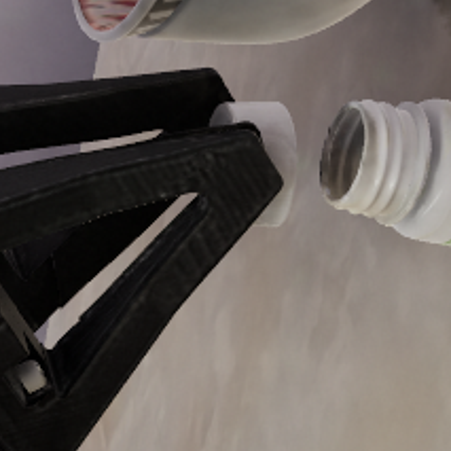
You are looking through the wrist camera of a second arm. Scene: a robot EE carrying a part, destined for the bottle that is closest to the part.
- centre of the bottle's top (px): (342, 153)
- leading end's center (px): (277, 164)
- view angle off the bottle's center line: 69 deg
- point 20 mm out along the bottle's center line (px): (243, 135)
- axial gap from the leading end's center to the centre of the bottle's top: 9.4 mm
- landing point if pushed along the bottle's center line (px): (322, 173)
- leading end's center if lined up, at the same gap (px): (295, 145)

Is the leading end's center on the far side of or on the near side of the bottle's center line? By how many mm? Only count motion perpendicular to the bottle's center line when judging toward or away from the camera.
8.1 mm to the far side

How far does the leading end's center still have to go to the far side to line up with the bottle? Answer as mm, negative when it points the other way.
-8.1

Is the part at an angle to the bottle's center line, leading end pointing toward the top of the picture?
yes
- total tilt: 9 deg
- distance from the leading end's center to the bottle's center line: 9.3 mm
